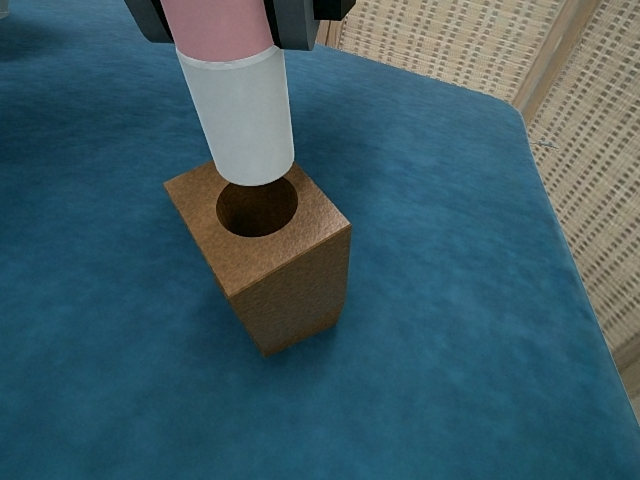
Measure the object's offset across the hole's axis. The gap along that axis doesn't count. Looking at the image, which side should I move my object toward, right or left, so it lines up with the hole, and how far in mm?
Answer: Left, 2.7 mm
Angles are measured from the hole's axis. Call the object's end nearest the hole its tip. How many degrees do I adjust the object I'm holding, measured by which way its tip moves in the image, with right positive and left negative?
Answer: 2°
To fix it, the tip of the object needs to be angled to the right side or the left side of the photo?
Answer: It needs to be angled to the right side.
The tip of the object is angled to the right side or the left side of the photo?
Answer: It is angled to the left side.
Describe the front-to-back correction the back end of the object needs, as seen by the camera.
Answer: Leaning toward the camera
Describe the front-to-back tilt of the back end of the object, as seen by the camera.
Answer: Leaning away from the camera
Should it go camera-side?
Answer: Yes.
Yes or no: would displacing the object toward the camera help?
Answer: Yes
